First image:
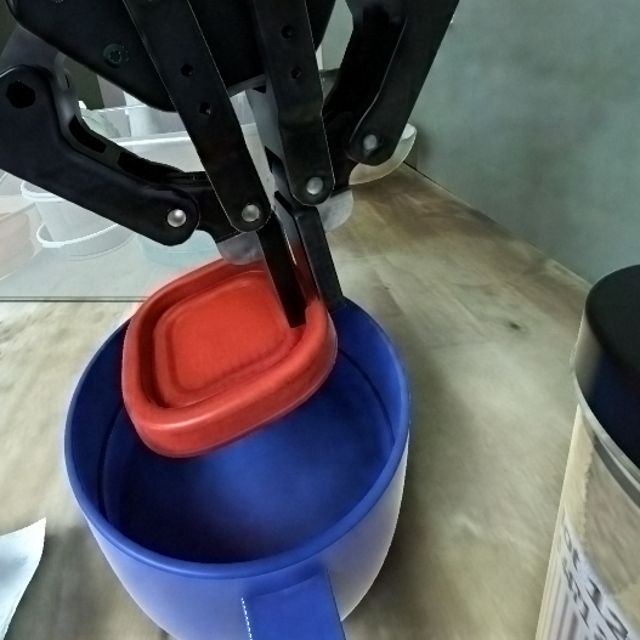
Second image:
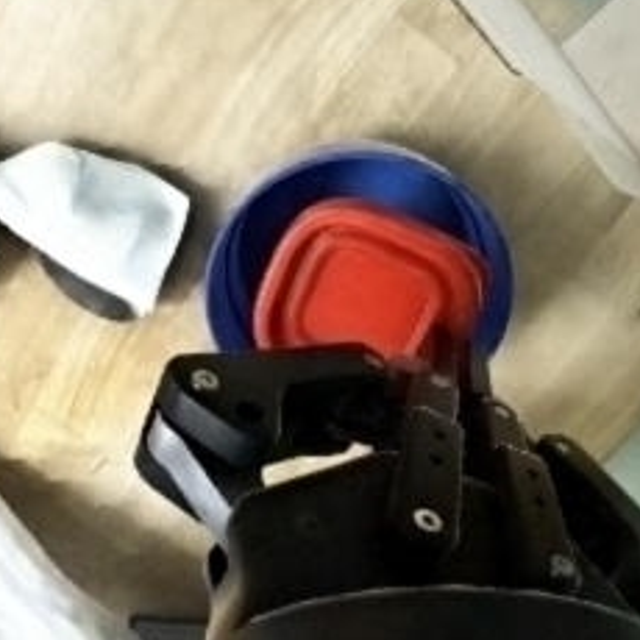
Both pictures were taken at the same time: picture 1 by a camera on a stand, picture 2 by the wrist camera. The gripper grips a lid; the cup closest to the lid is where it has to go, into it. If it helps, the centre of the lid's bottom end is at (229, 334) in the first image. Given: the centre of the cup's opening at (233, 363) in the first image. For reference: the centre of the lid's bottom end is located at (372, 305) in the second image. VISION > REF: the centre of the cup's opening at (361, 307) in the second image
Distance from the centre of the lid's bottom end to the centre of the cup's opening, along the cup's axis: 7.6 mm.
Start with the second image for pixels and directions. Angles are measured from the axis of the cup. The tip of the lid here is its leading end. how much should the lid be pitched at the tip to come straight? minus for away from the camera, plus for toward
+6°

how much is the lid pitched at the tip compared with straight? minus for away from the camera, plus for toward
-6°

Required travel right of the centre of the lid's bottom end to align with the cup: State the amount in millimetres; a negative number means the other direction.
-3.6

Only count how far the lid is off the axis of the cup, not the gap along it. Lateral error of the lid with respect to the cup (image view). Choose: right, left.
Right

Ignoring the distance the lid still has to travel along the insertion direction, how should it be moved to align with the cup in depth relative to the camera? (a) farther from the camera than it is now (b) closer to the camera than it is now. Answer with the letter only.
a

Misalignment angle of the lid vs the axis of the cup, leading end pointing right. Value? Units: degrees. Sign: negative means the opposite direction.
11

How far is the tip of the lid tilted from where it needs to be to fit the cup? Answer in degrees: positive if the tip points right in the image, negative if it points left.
+11°
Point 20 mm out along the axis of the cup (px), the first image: (224, 313)
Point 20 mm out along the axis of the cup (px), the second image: (365, 335)
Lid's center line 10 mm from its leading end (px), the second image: (368, 317)
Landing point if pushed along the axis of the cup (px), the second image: (370, 295)
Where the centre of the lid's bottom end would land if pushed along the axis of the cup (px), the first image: (232, 351)
